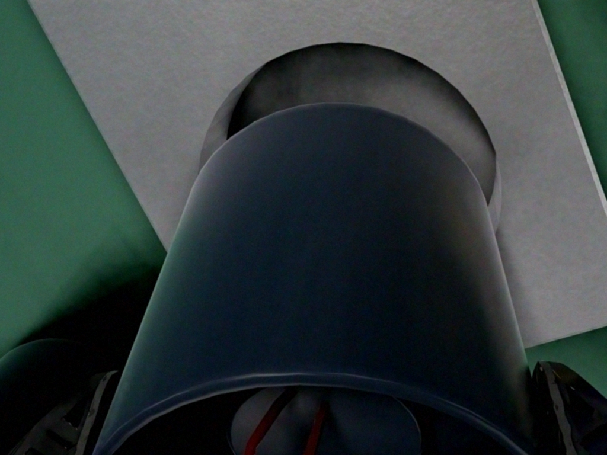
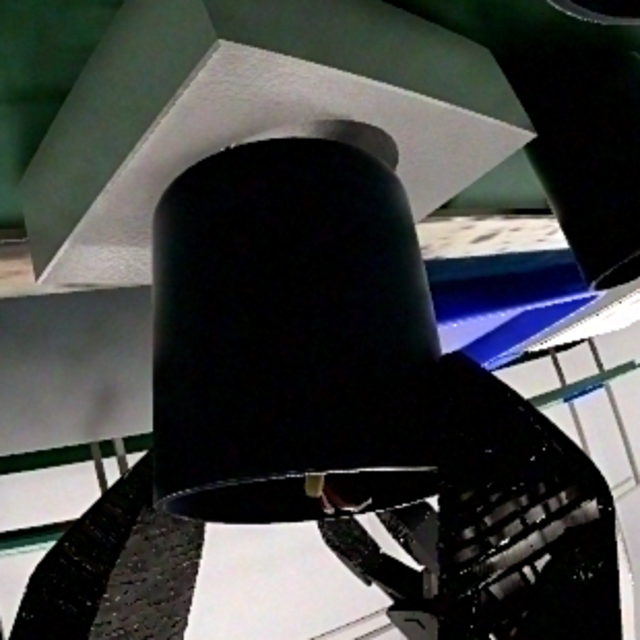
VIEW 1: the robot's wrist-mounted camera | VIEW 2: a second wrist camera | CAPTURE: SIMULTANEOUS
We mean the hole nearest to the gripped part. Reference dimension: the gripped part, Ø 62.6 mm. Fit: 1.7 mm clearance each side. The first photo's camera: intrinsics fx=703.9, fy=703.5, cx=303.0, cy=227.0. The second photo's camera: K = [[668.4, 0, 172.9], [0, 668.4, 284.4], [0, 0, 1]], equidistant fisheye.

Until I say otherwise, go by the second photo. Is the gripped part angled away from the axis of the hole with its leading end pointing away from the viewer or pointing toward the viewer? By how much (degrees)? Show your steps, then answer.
If it were straight, the gripped part would be seen about 66° from end-on
It's seen about 57° from end-on
Its back end leans 66 - 57 = 9° toward the viewer, so its leading end points away from the viewer
Answer: 9° away
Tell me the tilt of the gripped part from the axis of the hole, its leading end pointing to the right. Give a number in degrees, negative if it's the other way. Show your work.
Leading end at [280, 216]
50 mm back along its center line: [301, 415]
If it were straight, that would be at [345, 413]
The difference has a component of 41.4 px to the left
At about 4.61 px/mm, that's 41.4 / 4.61 = 9.0 mm
Its back end leans asin(9.0 / 50) = 10° that way, so its leading end points to the right
Answer: 10
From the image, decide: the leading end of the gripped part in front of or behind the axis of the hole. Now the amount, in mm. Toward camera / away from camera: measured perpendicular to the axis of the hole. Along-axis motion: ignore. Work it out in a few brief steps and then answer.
The second photo: leading end at [280, 216], hole at [278, 198]
The first photo: leading end at [335, 234], hole at [343, 198]
Let g be the gap along the axis, d the offset away from the second photo's camera, and s the offset to the right in the second photo
s ≈ -1.2 mm
In the second photo it looks 4.3 mm out along the axis: 0.9 g + 0.43 d = 4.3
In the first photo it looks 7.6 mm out along the axis: 0.37 g - 0.93 d + 0.02 s = 7.6
Solving: g = 7.3 mm, d = -5.3 mm
Answer: 5.3 mm in front
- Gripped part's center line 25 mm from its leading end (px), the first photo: [331, 314]
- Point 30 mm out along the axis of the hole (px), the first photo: [320, 255]
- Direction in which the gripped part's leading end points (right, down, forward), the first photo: [0.07, -0.58, 0.81]
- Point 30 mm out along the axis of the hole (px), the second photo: [316, 305]
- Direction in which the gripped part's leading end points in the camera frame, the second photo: [-0.02, -0.88, 0.47]
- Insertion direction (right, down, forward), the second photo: [-0.24, -0.90, 0.36]
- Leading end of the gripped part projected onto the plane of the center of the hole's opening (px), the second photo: [271, 191]
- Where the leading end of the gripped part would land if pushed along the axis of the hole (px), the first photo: [340, 221]
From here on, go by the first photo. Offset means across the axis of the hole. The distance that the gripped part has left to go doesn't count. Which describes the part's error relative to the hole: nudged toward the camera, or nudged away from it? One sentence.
It's nudged away from the camera.
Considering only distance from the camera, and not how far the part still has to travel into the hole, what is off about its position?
It is too far from the camera
